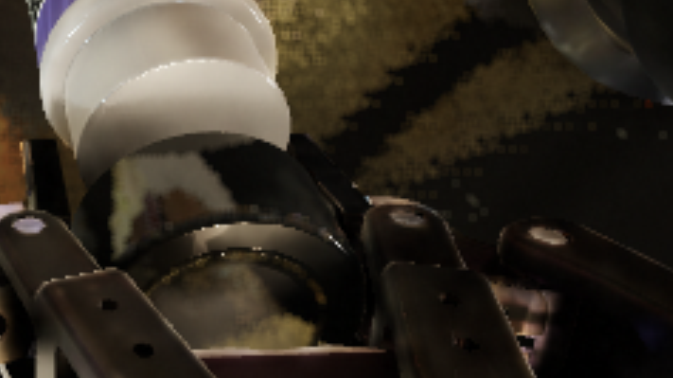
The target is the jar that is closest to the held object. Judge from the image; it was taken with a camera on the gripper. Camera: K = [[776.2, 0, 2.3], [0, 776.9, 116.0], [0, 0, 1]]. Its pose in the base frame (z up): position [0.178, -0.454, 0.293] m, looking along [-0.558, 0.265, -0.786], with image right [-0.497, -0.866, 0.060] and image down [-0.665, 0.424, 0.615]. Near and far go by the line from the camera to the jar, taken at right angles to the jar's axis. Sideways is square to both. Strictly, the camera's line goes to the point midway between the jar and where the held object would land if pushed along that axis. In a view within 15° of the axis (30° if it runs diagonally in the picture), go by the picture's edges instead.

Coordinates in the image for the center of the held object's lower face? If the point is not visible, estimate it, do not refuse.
(194, 234)
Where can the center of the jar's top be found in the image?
(183, 148)
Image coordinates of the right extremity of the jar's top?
(290, 111)
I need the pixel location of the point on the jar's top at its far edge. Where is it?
(207, 217)
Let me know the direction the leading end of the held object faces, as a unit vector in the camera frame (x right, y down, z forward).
[-0.02, -0.53, 0.85]
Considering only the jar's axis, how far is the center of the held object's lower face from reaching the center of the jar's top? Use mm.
10 mm
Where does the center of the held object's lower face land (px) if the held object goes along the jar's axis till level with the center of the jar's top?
(180, 195)
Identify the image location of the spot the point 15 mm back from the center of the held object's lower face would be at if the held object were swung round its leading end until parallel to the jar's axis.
(217, 301)
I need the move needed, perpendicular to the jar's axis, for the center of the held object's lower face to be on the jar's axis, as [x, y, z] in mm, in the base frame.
[11.0, -4.9, 0.0]
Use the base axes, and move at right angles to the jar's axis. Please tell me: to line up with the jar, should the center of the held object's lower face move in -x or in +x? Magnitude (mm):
11 mm +x
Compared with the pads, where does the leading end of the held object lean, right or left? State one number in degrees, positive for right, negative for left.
-1.0
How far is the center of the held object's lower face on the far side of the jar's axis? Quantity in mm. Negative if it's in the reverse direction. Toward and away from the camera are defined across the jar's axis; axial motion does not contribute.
12
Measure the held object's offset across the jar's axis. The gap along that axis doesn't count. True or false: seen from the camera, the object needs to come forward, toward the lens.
True
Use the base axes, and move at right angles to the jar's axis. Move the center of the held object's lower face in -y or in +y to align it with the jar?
-y
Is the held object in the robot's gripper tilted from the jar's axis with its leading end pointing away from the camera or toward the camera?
Away
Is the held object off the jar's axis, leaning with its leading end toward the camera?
No
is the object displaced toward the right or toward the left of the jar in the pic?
toward the left
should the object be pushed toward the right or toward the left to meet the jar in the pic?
toward the right
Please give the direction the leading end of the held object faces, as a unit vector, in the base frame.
[-0.11, 0.02, -0.99]
